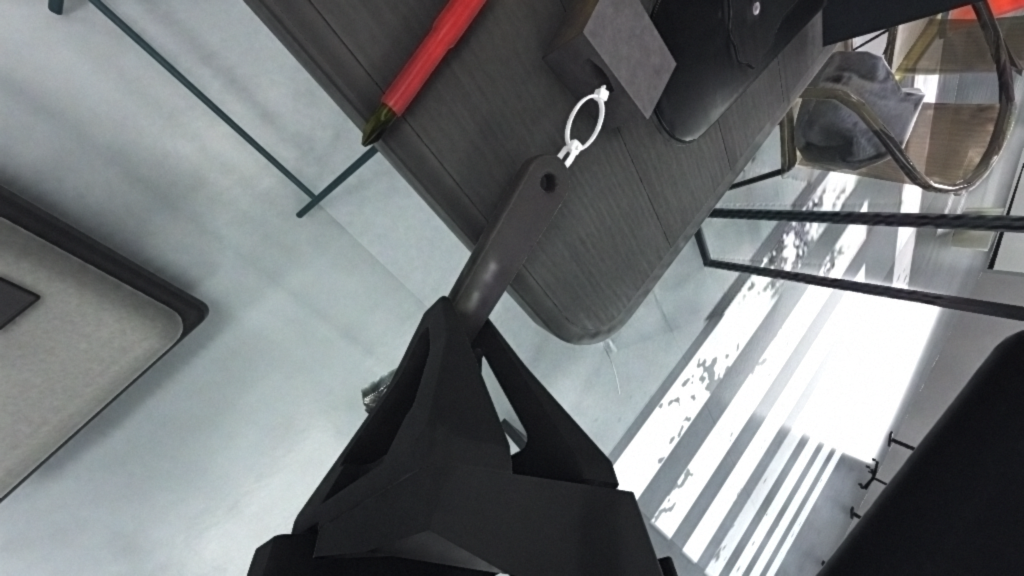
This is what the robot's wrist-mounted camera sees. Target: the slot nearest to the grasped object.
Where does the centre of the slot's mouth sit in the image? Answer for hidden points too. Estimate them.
(598, 76)
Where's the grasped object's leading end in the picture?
(605, 87)
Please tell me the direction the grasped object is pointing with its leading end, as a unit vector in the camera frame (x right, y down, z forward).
[0.51, -0.86, -0.05]
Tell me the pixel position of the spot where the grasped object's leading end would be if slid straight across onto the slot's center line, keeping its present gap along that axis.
(595, 82)
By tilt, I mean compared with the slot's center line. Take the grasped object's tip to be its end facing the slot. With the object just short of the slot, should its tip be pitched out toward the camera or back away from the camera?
Back away from the camera
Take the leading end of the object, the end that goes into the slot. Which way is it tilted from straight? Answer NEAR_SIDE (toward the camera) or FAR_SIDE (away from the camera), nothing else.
NEAR_SIDE
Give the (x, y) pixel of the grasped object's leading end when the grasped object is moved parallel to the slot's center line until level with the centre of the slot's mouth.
(608, 81)
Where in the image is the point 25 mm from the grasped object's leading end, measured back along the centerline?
(574, 140)
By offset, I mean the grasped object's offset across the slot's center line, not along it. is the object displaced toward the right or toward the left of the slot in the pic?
toward the right
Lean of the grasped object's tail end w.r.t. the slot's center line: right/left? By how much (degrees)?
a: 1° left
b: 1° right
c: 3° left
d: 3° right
c
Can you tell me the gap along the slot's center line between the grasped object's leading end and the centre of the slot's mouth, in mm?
2.8
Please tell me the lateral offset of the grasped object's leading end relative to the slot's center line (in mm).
4.6
